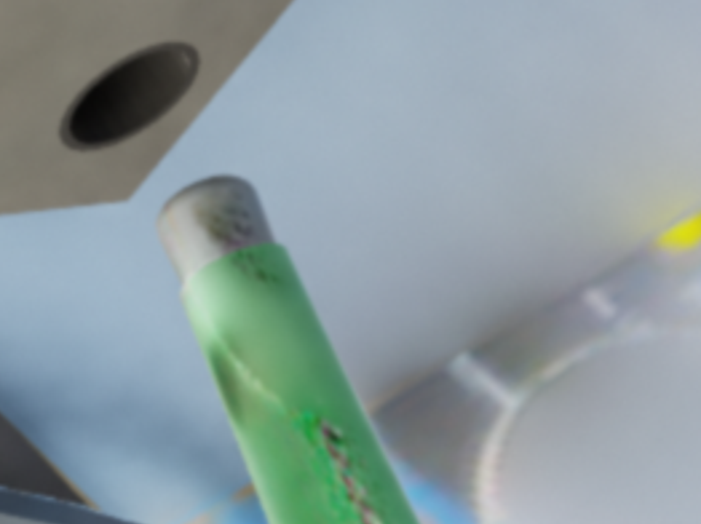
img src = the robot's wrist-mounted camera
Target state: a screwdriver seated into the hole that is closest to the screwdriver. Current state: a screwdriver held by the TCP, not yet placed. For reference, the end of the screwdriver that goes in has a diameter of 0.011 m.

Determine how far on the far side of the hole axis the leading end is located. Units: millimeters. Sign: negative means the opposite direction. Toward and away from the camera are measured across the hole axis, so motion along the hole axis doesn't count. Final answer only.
0.2
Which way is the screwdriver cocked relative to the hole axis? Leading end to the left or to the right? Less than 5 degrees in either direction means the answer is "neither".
right
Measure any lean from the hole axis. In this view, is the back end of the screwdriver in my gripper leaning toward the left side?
Yes
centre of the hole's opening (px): [130, 98]
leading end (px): [199, 196]
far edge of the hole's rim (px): [146, 122]
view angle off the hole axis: 65 degrees
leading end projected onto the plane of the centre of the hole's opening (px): [135, 95]
